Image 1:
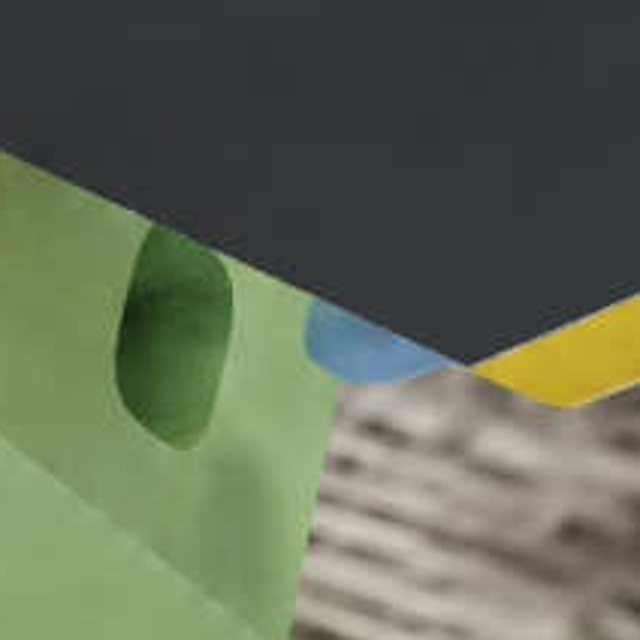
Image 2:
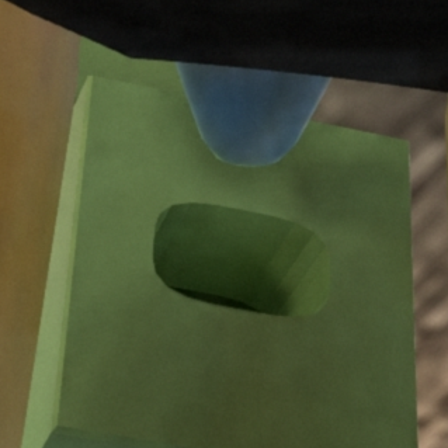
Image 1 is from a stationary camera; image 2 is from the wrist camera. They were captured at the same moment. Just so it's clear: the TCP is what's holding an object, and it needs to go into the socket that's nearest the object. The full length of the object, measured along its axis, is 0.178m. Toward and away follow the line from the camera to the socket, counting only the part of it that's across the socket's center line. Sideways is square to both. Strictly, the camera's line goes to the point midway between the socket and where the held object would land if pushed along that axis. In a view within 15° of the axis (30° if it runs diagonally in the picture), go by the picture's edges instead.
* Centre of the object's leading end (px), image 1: (310, 353)
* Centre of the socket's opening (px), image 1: (175, 333)
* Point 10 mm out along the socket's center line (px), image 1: (310, 284)
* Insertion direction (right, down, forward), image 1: [-0.71, 0.26, 0.66]
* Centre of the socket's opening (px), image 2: (242, 258)
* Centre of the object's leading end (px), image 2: (247, 153)
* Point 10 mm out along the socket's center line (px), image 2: (285, 193)
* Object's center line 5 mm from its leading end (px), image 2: (250, 113)
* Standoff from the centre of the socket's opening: 4 mm
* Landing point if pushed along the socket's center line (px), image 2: (229, 182)
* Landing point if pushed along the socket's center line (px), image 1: (250, 373)
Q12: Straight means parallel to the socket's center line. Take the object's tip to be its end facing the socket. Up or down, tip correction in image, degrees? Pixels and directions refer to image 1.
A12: Up 9°
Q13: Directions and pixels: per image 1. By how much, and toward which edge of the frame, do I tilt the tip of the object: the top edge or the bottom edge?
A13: 9° toward the top edge
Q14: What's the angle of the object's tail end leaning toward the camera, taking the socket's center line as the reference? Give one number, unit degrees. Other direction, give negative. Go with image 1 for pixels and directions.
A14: -13
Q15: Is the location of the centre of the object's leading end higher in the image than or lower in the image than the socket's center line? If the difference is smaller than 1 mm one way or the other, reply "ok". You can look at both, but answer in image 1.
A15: Lower
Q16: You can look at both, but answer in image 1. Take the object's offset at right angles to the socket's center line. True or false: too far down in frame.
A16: True
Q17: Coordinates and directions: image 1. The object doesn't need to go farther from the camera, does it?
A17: No, it doesn't.
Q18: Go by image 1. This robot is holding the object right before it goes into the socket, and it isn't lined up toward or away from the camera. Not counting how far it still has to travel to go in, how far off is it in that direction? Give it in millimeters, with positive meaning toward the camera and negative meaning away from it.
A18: -5 mm
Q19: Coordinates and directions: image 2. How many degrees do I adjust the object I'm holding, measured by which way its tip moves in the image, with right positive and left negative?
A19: -15°
